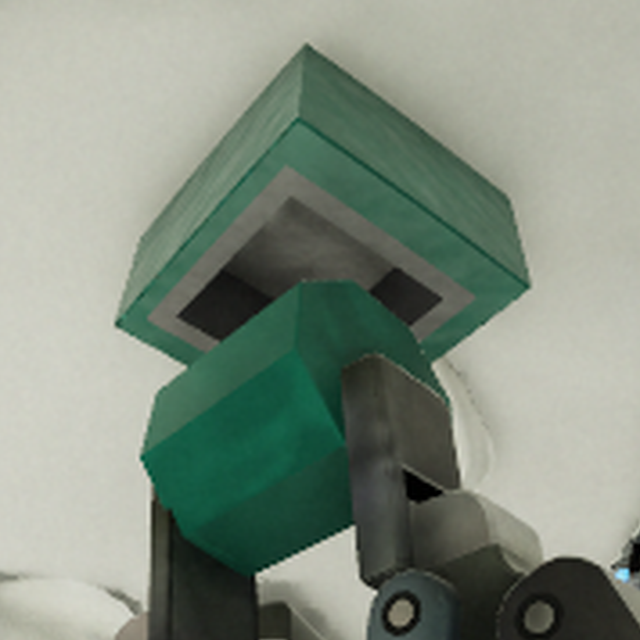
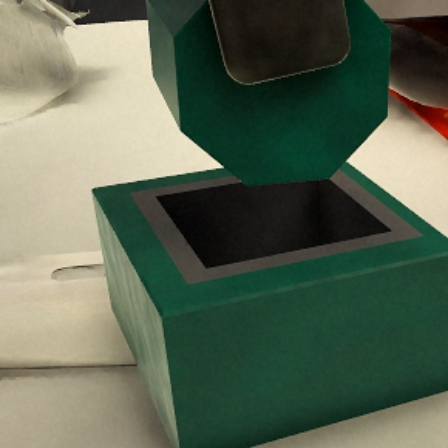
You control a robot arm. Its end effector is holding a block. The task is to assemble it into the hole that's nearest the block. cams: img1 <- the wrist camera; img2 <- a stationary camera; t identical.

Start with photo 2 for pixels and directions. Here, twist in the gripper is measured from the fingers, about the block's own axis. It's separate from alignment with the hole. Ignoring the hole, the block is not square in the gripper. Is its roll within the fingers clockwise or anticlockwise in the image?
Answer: Anticlockwise
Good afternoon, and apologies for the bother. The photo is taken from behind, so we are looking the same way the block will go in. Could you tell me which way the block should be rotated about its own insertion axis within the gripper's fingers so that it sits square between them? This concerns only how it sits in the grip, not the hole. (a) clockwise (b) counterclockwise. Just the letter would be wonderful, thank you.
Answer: a
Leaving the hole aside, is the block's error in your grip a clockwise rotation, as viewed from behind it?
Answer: No
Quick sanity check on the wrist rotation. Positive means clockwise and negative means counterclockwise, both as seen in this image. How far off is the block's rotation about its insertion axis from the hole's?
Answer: 6.3°
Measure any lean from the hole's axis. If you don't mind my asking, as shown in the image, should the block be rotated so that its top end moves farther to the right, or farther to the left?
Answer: Its top end should move 2.1° farther to the left.
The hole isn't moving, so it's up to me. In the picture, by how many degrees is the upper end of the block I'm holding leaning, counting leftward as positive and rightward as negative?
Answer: -2.1°
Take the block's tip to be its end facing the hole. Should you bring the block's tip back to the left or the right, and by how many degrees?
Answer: The right, 2.1°
